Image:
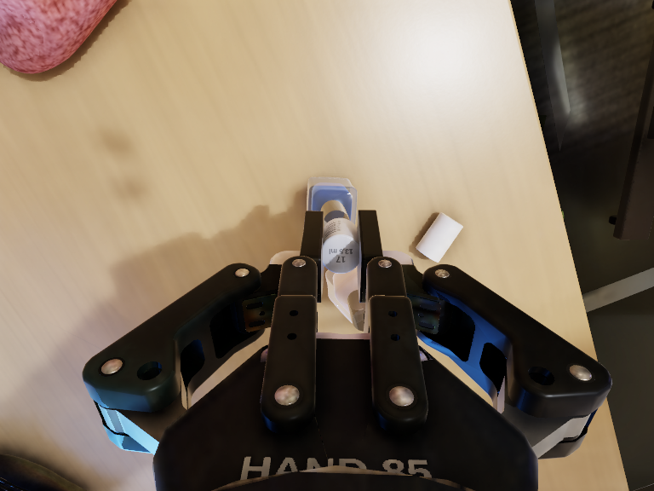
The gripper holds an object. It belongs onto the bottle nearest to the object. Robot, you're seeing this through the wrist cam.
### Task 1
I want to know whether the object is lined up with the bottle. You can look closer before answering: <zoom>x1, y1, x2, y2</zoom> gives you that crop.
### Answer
<zoom>290, 170, 390, 270</zoom>
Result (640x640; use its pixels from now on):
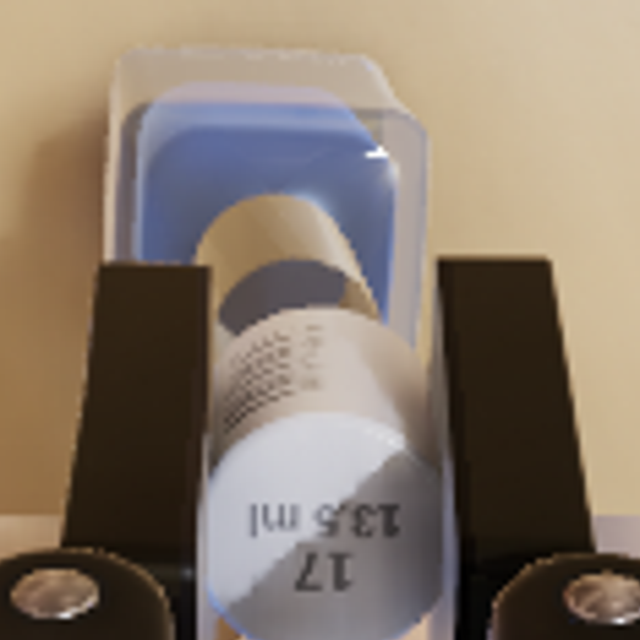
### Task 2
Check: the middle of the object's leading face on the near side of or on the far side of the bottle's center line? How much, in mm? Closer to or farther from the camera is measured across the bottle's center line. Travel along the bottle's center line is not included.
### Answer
3.2 mm to the far side
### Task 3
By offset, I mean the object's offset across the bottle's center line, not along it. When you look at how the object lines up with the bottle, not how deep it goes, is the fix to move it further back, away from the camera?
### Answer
No
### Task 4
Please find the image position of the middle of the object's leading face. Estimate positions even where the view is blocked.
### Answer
(318,422)
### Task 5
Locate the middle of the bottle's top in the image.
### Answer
(296,342)
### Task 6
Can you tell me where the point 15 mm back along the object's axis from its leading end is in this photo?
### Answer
(321,483)
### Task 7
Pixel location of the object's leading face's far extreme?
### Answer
(353,530)
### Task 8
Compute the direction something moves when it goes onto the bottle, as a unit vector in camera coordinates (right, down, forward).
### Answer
[-0.06, -0.29, 0.95]
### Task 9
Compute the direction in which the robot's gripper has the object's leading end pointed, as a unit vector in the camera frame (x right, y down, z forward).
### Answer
[0.02, -0.29, 0.96]
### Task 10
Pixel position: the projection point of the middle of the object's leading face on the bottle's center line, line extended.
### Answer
(308,380)
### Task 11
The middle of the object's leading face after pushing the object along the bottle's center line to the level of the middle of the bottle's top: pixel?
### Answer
(305,381)
